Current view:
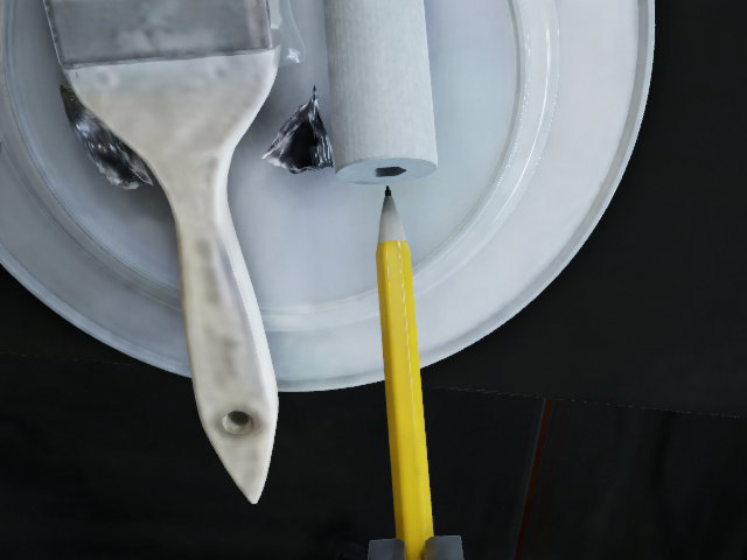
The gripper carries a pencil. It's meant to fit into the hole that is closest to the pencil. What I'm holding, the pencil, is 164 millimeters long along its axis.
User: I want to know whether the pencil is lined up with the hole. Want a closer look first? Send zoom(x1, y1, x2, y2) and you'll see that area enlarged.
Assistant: zoom(290, 150, 470, 330)
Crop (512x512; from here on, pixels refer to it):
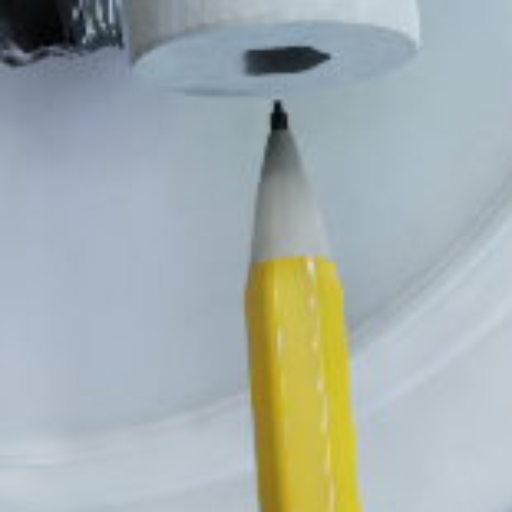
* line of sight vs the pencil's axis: 71 deg
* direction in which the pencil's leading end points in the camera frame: [-0.07, -0.97, 0.23]
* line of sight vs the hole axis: 75 deg
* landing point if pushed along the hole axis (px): [276, 92]
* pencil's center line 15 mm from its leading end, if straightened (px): [292, 291]
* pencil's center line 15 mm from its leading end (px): [291, 288]

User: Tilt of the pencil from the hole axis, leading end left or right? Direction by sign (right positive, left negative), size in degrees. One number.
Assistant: 0

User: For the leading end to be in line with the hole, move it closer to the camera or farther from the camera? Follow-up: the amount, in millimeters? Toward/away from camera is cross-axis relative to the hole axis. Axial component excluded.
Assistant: 9.5 mm closer

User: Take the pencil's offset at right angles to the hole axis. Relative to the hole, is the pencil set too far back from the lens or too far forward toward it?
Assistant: Too far back from the lens, 9.5 mm.
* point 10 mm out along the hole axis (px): [285, 194]
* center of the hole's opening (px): [275, 61]

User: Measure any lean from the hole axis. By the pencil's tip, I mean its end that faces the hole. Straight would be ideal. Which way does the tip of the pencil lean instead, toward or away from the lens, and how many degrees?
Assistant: Away from the lens, 5°

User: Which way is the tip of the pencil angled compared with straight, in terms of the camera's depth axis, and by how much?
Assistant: Away from the camera, 5°
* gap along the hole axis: 0.7 mm
